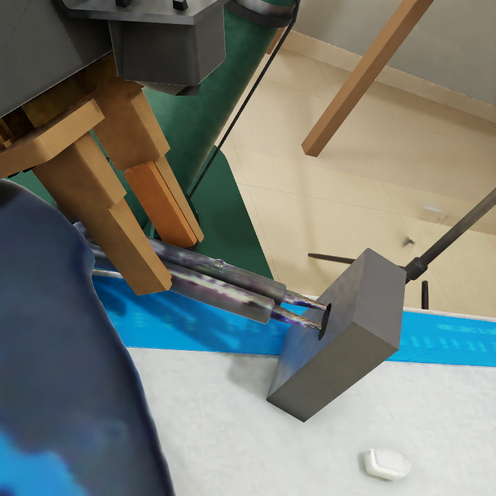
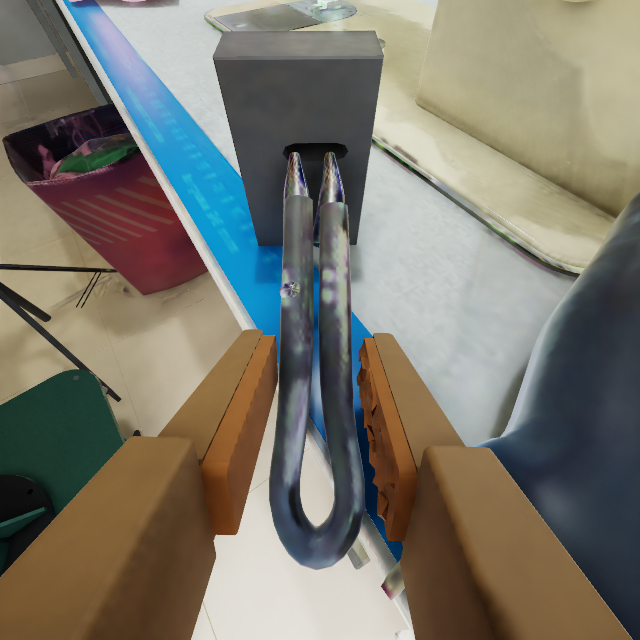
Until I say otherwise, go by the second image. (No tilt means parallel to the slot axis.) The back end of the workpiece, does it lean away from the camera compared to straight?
Yes
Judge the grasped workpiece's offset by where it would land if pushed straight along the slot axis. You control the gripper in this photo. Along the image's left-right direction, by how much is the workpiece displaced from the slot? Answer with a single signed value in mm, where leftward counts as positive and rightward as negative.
+1 mm
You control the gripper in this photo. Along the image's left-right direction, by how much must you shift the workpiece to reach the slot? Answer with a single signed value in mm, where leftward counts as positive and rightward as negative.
-1 mm
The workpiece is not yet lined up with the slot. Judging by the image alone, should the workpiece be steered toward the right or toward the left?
Toward the right
